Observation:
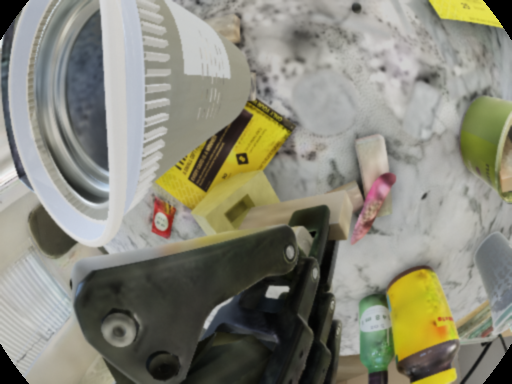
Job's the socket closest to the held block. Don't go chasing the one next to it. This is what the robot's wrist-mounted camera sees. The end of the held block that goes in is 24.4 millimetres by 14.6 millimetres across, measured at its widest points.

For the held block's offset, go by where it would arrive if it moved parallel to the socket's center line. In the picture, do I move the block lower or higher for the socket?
Move it higher in the picture.

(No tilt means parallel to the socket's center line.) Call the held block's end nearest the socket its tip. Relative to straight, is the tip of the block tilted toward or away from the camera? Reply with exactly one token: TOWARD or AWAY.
TOWARD

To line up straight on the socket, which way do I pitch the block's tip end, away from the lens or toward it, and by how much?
Away from the lens, 10.2°

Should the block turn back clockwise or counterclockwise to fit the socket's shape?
clockwise

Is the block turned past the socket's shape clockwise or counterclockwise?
counterclockwise

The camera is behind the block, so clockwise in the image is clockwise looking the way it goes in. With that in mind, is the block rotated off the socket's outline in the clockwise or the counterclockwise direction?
It's rotated off in the counterclockwise direction.

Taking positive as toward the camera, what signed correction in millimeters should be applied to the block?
+6.2 mm

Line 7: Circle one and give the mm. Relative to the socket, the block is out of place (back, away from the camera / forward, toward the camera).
Back, away from the camera, 6.2 mm

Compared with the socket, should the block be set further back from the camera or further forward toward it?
Further forward

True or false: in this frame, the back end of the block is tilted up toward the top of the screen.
True

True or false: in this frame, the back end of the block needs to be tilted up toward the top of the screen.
False

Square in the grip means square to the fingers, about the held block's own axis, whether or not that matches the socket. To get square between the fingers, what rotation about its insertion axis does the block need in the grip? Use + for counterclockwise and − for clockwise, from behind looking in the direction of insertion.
-7.2°
